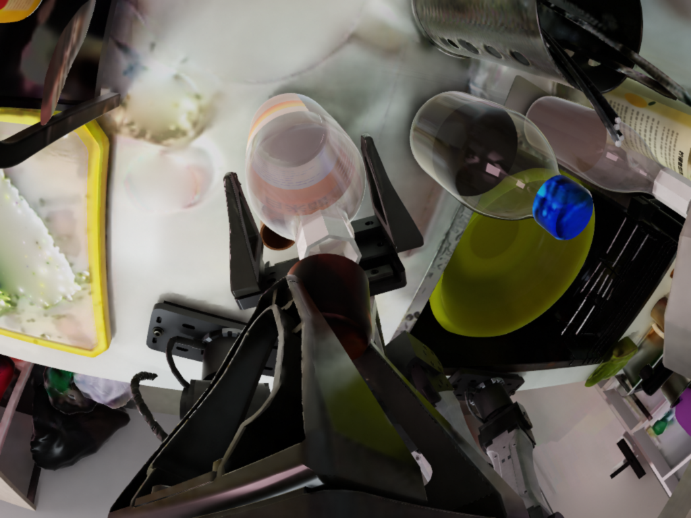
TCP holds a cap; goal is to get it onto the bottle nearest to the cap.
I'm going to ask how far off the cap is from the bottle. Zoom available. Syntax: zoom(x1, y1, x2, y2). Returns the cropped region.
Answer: zoom(240, 190, 410, 360)
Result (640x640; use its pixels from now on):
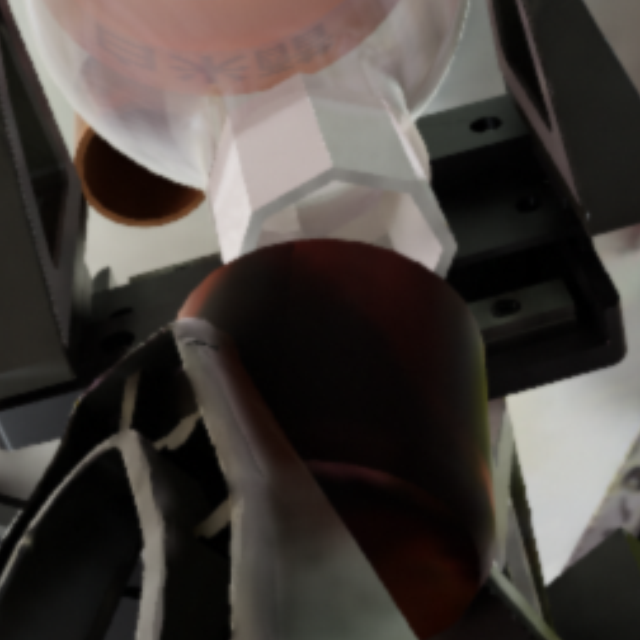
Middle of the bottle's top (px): (344, 266)
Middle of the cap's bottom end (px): (326, 363)
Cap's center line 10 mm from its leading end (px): (322, 445)
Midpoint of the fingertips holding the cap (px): (281, 471)
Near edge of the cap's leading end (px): (286, 240)
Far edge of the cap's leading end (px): (361, 470)
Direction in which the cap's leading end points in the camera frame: [0.00, -0.61, 0.79]
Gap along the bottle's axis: 14.6 mm
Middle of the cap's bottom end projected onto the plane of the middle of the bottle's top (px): (300, 271)
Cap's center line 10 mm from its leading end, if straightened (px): (348, 438)
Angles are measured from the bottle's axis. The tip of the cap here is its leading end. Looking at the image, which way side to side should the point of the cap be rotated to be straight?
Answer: Left
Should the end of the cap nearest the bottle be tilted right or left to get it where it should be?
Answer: left
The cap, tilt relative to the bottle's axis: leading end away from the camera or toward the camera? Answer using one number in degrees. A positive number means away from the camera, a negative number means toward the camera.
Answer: -1
